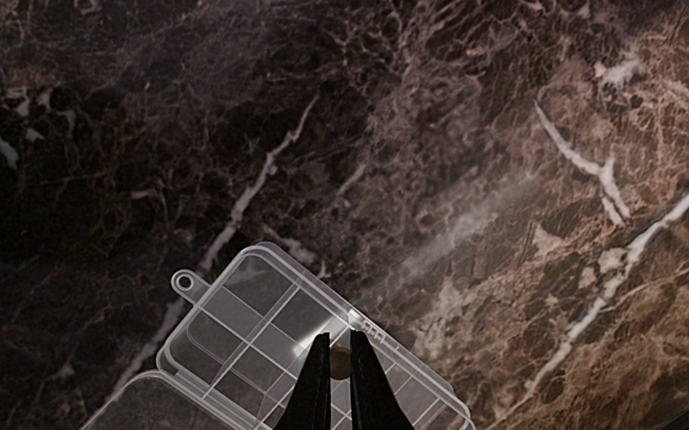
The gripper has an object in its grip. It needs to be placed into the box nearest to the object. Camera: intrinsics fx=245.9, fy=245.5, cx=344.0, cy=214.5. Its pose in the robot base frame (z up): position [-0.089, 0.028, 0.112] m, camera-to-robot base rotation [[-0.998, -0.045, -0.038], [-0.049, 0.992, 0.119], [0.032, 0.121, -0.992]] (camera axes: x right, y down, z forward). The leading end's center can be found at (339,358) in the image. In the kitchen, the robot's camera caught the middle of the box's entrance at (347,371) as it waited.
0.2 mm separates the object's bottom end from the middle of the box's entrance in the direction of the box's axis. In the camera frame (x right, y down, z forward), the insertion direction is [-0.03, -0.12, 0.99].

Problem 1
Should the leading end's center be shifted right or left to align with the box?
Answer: right

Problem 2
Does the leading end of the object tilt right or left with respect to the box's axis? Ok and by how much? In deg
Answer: 0 degrees

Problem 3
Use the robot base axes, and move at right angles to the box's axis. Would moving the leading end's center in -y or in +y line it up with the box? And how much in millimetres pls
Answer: +y, 5.9 mm

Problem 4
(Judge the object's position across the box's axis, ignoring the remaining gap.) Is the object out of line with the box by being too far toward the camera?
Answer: Yes

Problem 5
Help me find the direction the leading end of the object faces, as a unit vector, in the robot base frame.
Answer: [0.00, 0.01, -1.00]

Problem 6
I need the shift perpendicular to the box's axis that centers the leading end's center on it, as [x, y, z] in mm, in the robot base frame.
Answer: [-3.4, 5.9, 0.0]

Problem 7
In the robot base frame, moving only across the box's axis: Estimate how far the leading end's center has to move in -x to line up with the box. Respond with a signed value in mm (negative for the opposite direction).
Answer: 3.4

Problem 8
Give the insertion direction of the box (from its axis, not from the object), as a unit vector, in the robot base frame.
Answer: [0.00, 0.00, -1.00]
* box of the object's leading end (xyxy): [324, 344, 354, 371]
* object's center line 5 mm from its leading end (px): (339,367)
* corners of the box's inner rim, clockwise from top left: (349,326), (394,362), (345,414), (300,380)
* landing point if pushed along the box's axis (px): (339,357)
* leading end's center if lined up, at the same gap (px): (347,372)
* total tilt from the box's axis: 1 degree
